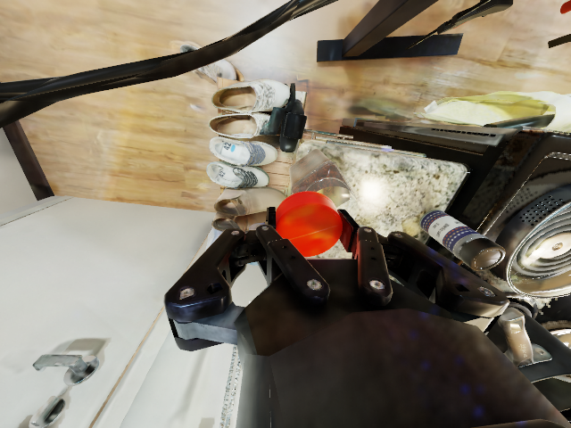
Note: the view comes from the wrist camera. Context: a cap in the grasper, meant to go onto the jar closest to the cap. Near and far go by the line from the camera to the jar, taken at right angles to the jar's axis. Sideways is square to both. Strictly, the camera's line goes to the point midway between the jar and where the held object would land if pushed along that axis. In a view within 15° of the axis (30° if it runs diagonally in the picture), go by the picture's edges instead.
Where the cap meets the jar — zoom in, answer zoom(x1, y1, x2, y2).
zoom(210, 120, 400, 310)
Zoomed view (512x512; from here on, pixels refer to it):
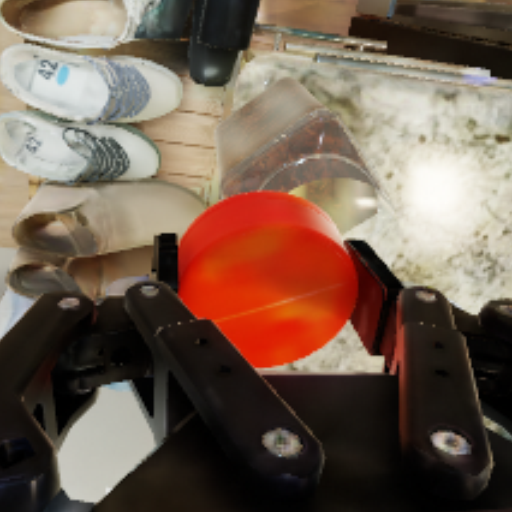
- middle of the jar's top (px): [327, 245]
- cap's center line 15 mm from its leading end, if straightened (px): [263, 287]
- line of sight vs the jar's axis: 31°
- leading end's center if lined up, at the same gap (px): [333, 257]
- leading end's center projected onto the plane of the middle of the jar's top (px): [255, 251]
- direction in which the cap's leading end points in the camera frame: [-0.05, -0.54, 0.84]
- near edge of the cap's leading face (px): [229, 194]
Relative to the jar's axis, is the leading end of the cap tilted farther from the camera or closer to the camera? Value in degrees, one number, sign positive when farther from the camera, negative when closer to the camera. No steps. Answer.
-5
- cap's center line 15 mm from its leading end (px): [264, 291]
